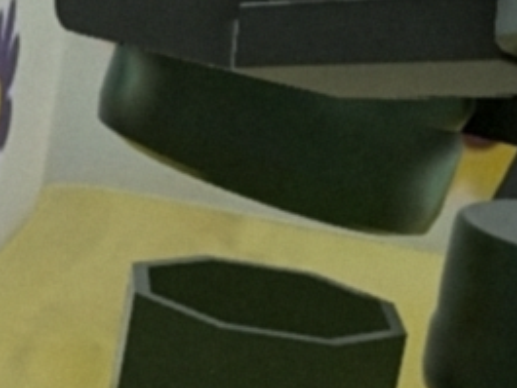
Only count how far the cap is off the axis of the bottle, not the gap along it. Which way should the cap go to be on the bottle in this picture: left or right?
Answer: right
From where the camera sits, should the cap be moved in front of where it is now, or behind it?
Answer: behind
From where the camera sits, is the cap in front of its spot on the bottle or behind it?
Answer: in front
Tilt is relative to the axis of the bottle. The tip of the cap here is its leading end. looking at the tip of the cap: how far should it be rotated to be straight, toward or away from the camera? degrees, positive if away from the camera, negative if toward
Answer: +5°
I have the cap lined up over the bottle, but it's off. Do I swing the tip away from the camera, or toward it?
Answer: Away from the camera.
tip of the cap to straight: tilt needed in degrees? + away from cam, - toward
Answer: +5°
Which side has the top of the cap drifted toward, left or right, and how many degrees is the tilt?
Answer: Right, 9°
